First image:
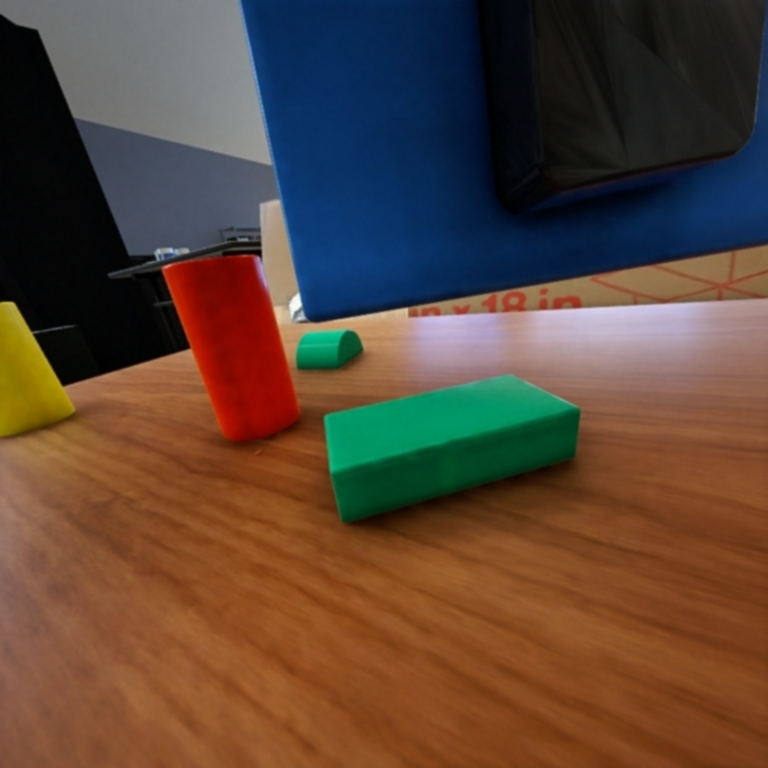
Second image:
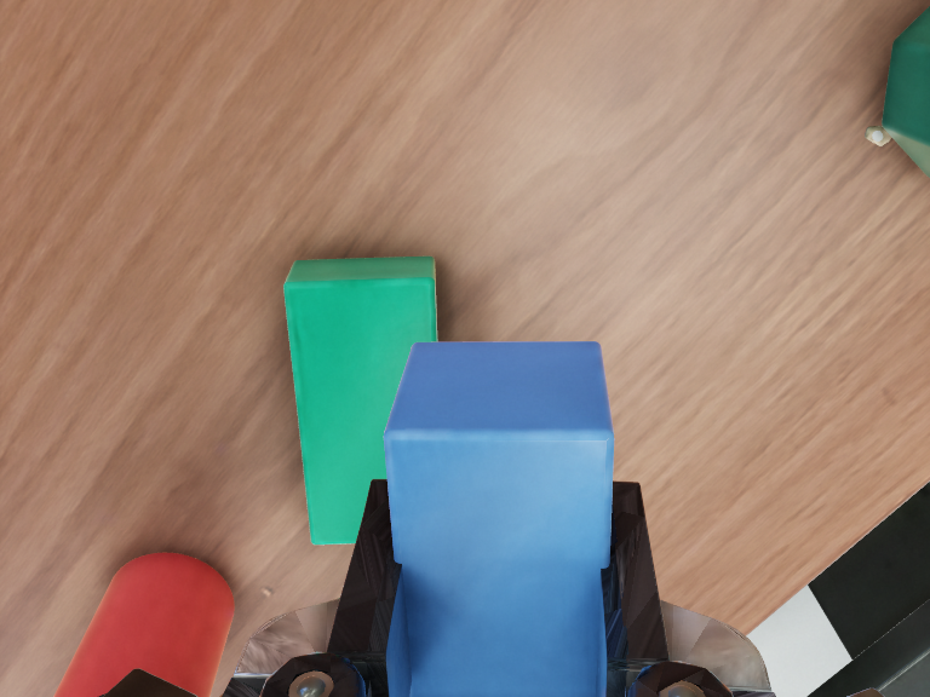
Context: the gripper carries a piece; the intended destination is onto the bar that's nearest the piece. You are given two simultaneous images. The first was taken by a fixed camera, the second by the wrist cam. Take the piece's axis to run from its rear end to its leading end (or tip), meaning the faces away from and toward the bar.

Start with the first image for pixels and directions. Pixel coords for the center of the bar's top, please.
(440, 411)
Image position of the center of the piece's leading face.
(506, 287)
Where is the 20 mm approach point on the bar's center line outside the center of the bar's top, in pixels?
(434, 336)
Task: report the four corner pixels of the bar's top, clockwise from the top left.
(322, 414), (510, 372), (584, 407), (328, 473)
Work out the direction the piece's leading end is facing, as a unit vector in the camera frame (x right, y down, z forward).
[0.16, 0.95, 0.26]
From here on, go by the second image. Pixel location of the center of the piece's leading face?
(508, 500)
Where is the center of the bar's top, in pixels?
(368, 422)
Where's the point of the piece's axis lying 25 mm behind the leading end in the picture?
(503, 601)
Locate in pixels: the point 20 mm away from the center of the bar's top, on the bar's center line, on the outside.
(361, 477)
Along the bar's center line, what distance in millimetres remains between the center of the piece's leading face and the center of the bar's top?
32 mm
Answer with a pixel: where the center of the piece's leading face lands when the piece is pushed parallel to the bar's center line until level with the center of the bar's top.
(496, 409)
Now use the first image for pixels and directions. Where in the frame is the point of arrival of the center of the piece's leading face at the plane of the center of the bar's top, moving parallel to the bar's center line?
(505, 464)
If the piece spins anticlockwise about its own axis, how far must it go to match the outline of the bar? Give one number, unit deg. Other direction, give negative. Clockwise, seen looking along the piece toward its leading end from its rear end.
-1
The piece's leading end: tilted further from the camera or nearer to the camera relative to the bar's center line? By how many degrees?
nearer, 6°
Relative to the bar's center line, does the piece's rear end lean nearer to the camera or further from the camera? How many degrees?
further, 6°
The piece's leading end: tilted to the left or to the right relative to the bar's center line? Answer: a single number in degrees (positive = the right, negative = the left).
3
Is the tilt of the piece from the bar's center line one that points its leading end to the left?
no
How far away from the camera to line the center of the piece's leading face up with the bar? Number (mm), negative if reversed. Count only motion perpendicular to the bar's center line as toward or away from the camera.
22
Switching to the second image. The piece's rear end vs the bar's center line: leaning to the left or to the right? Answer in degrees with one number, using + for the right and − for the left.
-6
